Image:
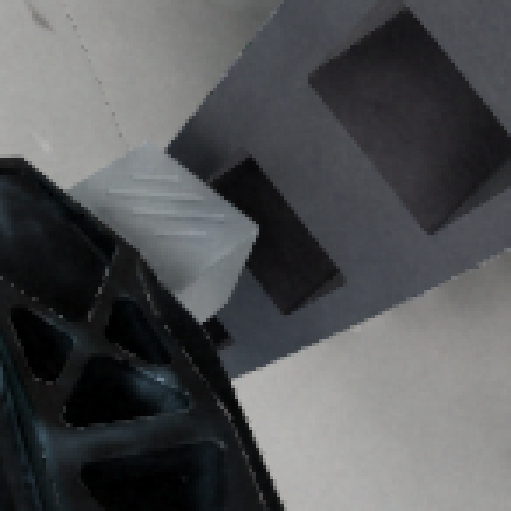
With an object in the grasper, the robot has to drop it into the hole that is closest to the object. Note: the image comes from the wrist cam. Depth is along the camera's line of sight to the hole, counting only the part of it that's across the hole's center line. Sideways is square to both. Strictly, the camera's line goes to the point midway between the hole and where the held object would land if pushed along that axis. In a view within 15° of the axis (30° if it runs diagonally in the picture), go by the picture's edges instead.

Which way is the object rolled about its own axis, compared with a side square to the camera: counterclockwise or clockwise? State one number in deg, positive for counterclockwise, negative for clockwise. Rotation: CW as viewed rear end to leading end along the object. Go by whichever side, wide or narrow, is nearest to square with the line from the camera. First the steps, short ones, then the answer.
Across its leading end, its midline runs from (137, 179) to (245, 267)
Square to the camera, that would run from (147, 163) to (232, 281)
So it's rolled about 23° counterclockwise
Answer: 23

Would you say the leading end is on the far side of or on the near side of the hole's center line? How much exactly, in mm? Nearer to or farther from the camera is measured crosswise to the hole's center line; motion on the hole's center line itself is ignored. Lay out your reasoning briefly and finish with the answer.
Leading end at (190, 222), hole at (265, 236)
Gap along the axis ≈ 4.0 mm
Pushed straight in, it lands at (211, 207)
Its miss has a component of 25.6 px to the far side
Scale that way ≈ 3.74 px/mm
Offset = 25.6 / 3.74 = 6.8 mm
Answer: Far side, 6.8 mm

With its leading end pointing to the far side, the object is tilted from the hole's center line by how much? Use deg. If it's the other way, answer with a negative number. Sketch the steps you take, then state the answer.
If it were straight, the object would be seen about 63° from end-on
It's seen about 52° from end-on
Its rear end leans 63 - 52 = 11° to the near side, so its leading end points to the far side
Answer: 11

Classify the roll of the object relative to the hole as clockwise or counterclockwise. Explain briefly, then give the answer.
Across its leading end, its midline runs from (137, 179) to (245, 267)
Matched to the hole, that would run from (145, 165) to (235, 279)
So it's rolled about 20° counterclockwise
Answer: Counterclockwise

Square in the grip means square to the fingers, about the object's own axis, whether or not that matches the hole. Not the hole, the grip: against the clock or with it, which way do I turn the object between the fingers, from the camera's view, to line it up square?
with

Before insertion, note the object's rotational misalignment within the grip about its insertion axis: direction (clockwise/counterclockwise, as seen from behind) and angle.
Counterclockwise, 6°
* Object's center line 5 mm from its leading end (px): (165, 240)
